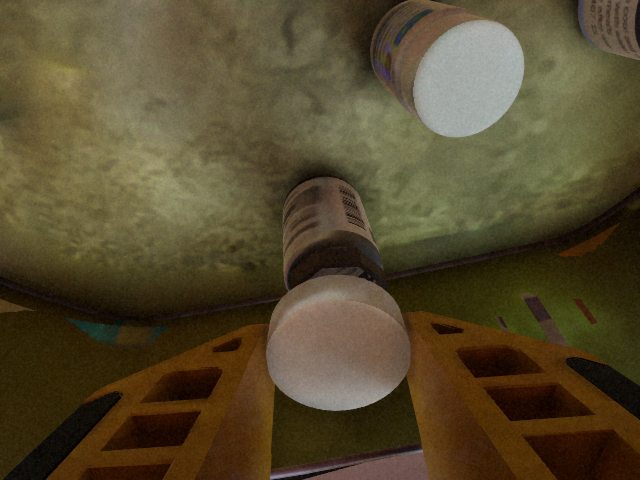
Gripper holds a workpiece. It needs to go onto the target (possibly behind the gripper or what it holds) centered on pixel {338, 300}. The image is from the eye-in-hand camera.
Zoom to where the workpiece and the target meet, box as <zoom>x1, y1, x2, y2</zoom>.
<zoom>200, 220, 430, 450</zoom>
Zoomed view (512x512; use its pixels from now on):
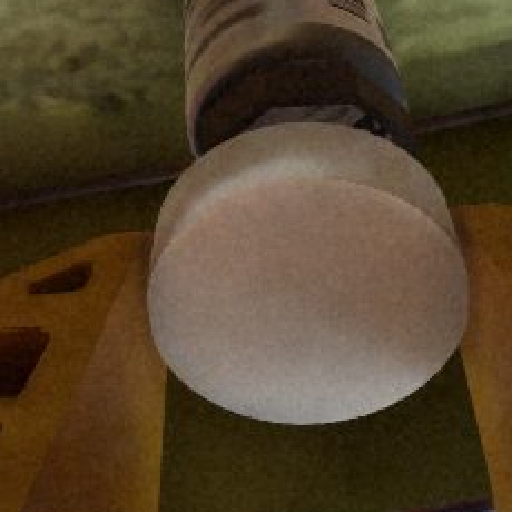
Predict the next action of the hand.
Swing the workpiece's back end 3° right and 8° away from the camera, pivoting on its leading end. Move the workpiece 1.9 mm right and 1.0 mm away from the camera. Then push it straight on.
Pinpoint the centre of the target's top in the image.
(308, 179)
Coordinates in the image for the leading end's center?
(303, 245)
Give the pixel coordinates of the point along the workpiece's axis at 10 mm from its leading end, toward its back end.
(308, 310)
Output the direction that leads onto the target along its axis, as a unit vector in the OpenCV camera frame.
[-0.08, -0.56, 0.82]
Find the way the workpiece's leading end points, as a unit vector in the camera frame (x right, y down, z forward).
[-0.01, -0.46, 0.89]
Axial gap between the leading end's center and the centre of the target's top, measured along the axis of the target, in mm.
11.4 mm
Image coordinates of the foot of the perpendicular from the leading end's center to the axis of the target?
(320, 248)
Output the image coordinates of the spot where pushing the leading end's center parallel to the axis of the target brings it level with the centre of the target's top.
(292, 175)
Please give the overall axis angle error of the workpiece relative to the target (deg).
8°
